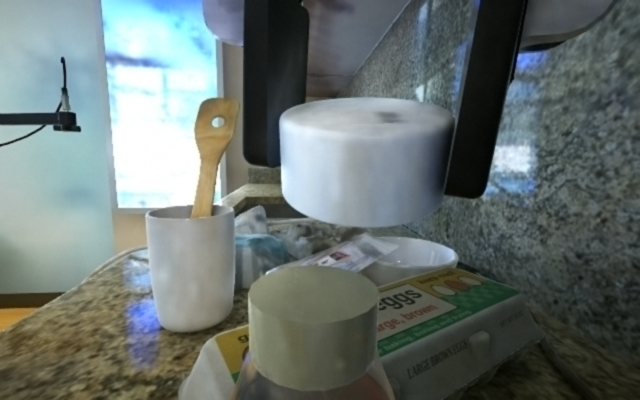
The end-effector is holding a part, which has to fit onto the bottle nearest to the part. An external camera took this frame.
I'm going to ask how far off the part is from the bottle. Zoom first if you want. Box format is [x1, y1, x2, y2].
[120, 10, 510, 400]
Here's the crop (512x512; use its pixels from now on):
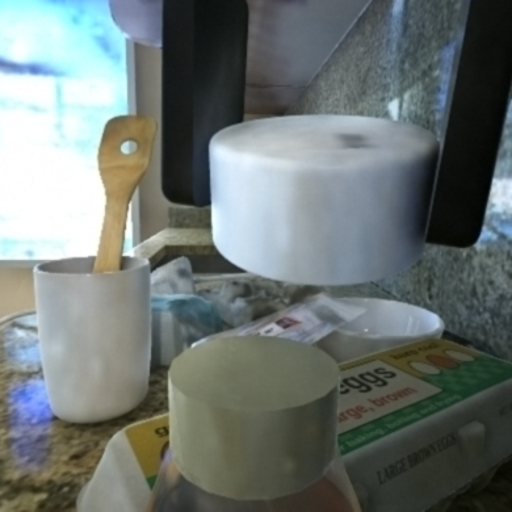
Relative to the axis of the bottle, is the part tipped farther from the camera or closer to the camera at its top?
closer
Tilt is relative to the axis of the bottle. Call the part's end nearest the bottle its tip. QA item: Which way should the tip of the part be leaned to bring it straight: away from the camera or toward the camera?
The tip should be leaned 20° toward the camera.
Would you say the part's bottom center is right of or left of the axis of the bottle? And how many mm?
right, 12.1 mm
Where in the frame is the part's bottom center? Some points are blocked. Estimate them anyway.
(316, 229)
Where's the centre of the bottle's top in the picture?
(254, 365)
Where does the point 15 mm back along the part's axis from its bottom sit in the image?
(319, 154)
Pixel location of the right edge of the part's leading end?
(422, 230)
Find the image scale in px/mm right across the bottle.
4.7
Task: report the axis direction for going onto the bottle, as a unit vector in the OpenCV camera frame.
[-0.01, 0.99, 0.14]
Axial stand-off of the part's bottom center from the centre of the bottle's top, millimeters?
28.7 mm
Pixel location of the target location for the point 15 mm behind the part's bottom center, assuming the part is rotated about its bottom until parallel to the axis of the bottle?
(319, 152)
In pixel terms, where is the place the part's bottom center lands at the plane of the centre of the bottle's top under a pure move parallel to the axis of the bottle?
(312, 366)
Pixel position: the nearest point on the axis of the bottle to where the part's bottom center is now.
(255, 228)
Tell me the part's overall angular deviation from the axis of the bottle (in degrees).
20°
